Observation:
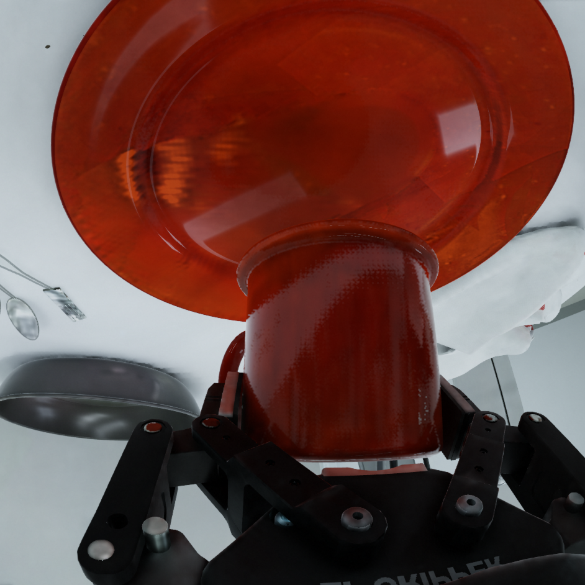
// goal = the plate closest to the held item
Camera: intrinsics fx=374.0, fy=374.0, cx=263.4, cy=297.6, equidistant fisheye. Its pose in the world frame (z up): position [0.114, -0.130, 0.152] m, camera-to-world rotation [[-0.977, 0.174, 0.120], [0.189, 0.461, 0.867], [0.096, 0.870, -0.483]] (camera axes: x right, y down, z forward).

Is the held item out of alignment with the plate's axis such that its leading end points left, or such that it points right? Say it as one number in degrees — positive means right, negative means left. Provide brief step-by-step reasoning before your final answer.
Leading end at (337,277)
50 mm back along its center line: (341,386)
If it were straight, that would be at (360,382)
The difference has a component of 19.1 px left
At about 2.46 px/mm, that's 19.1 / 2.46 = 7.8 mm
Its rear end leans asin(7.8 / 50) = 9° that way, so its leading end points right
Final answer: +9
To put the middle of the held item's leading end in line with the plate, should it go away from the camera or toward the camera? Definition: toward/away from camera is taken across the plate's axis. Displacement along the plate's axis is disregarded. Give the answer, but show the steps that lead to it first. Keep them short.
Leading end at (337,277), plate at (319,196)
Gap along the axis ≈ 34.9 mm
Pushed straight in, it lands at (324,219)
Its miss has a component of 23.2 px away from the camera
Scale that way ≈ 1.33 px/mm
Offset = 23.2 / 1.33 = 17.4 mm
Final answer: Toward
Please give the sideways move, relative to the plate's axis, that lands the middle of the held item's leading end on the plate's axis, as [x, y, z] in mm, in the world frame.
[1.2, -17.4, 0.0]
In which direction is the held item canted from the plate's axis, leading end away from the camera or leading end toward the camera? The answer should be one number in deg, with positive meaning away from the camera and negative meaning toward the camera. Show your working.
If it were straight, the held item would be seen about 60° from end-on
It's seen about 62° from end-on
Its rear end leans 62 - 60 = 2° away from the camera, so its leading end points toward the camera
Final answer: -2
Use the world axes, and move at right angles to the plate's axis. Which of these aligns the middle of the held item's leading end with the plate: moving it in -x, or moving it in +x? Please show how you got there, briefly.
Move right ≈ 0.5 mm, along [-1.00, -0.10, 0.00]
Move away from the camera ≈ -17.4 mm, along [-0.10, 1.00, 0.00]
x: 0.5 × -1.0 + -17.4 × -0.1 = 1.2 mm
Final answer: +x
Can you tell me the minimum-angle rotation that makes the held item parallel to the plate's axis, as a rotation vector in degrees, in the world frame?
[3, -9, 0]
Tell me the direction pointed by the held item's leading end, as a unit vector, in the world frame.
[-0.15, -0.05, -0.99]
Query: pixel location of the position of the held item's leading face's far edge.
(346,314)
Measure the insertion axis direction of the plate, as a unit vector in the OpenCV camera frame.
[-0.10, -0.87, 0.48]
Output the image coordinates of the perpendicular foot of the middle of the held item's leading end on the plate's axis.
(334,256)
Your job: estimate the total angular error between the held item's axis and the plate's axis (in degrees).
9°
